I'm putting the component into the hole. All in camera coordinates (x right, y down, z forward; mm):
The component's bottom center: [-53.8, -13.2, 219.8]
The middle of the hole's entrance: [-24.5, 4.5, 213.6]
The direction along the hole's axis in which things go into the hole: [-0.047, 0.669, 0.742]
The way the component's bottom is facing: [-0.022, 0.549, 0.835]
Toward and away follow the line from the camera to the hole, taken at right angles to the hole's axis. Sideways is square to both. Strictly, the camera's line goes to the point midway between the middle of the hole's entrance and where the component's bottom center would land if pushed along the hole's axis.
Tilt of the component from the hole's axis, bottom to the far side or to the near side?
Far side
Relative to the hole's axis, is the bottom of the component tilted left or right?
Right
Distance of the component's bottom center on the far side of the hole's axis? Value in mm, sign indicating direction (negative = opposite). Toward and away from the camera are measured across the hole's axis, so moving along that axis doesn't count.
23.1
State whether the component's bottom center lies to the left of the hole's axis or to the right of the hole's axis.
Left
